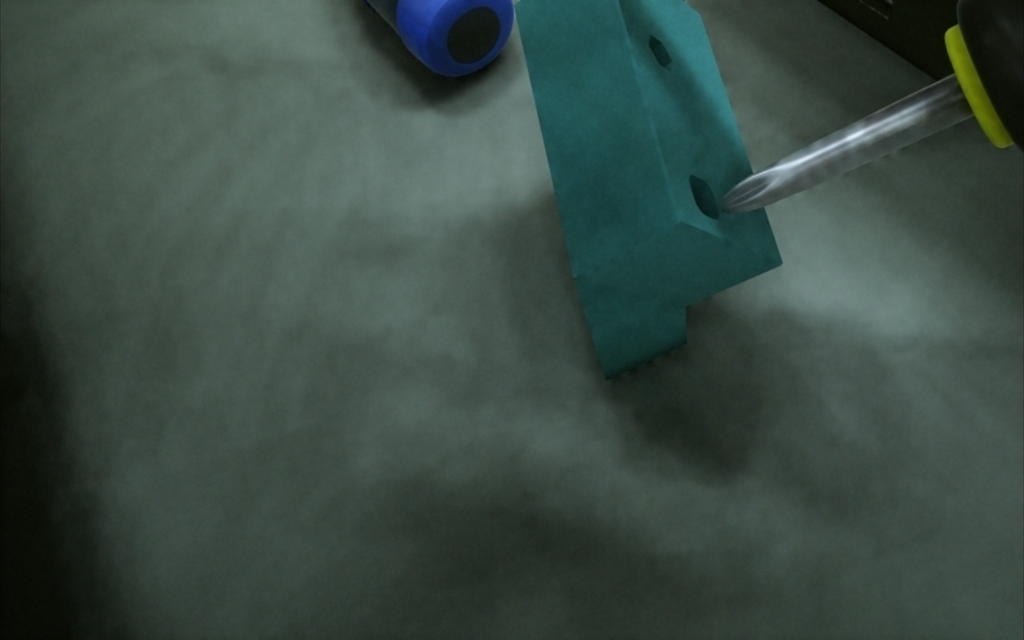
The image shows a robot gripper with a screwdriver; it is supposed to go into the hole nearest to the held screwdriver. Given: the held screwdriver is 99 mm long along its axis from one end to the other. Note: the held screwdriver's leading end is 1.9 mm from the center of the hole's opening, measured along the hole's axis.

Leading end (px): [723, 207]
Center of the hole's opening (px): [704, 197]
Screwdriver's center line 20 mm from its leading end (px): [843, 150]
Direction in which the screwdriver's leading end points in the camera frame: [-0.68, 0.31, 0.67]
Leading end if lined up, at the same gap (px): [714, 192]
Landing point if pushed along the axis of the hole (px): [713, 212]
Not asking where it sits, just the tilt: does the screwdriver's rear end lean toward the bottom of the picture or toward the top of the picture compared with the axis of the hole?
Down
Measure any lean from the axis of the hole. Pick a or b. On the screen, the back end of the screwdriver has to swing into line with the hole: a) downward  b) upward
b
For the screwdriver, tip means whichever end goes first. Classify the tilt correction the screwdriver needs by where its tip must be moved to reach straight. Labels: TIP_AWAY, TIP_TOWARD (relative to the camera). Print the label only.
TIP_TOWARD
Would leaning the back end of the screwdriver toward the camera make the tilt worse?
Yes
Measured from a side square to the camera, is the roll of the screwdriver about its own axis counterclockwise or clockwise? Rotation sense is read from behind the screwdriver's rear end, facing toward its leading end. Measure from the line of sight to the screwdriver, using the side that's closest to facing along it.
Clockwise
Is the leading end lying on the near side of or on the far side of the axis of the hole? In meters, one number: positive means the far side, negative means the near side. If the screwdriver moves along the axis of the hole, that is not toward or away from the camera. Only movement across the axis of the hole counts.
0.001
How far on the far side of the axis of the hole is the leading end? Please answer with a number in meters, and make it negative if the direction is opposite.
0.001
